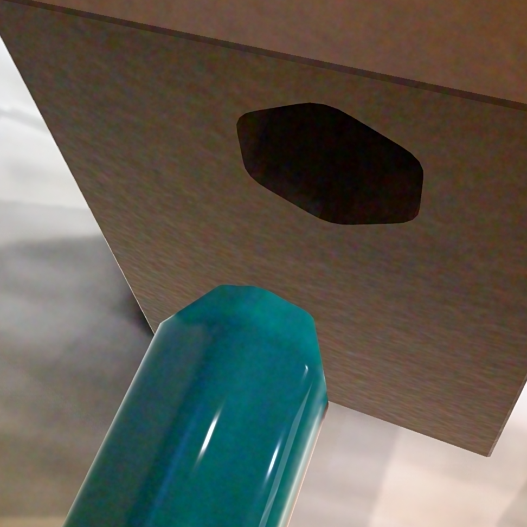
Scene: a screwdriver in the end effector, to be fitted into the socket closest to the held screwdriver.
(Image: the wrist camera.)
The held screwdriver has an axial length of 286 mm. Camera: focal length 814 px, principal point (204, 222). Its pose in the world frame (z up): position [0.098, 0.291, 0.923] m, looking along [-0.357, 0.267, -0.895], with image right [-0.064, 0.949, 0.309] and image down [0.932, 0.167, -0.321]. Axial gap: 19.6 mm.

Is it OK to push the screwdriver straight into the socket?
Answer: Yes. It's lined up and straight, so push it straight in.
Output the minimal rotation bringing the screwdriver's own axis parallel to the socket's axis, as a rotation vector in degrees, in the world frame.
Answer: [0, -1, -1]
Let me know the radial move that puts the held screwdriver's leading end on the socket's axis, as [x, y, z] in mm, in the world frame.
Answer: [0.0, 0.1, 0.0]
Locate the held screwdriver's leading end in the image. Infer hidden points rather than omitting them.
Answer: (269, 303)
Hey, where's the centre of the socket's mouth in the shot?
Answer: (327, 169)
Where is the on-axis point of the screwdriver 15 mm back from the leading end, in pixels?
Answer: (219, 425)
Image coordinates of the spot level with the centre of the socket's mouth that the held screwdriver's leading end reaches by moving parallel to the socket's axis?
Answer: (326, 169)
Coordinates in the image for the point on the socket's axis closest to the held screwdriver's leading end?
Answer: (270, 304)
